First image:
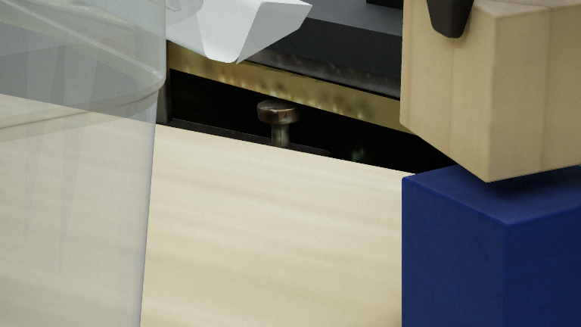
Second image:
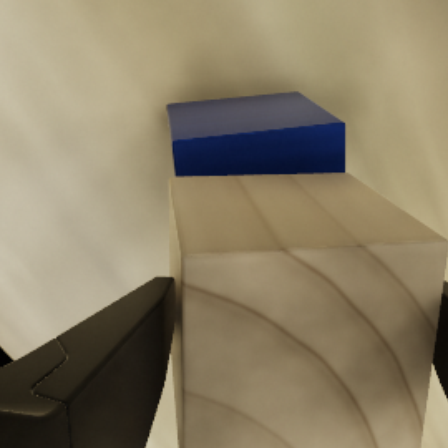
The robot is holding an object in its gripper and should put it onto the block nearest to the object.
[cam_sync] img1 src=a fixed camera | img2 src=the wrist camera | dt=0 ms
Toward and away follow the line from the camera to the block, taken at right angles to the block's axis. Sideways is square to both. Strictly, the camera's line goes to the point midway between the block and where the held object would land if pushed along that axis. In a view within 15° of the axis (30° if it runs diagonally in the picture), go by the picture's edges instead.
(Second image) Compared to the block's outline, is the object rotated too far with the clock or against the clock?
with

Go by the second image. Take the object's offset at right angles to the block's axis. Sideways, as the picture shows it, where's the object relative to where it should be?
Too far left

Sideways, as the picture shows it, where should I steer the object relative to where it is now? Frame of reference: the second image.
Further right

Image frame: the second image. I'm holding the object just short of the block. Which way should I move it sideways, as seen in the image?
Right.

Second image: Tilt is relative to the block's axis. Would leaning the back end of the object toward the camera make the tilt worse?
Yes

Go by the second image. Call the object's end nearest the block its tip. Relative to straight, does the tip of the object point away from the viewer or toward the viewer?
away

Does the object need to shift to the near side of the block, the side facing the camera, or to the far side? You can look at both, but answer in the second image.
near

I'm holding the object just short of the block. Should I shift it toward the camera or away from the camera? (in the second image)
I should shift it toward the camera.

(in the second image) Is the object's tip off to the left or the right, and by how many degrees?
The left, 2°

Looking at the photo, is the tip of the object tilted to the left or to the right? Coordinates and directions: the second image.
To the left.

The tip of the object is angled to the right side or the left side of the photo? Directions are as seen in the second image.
It is angled to the left side.
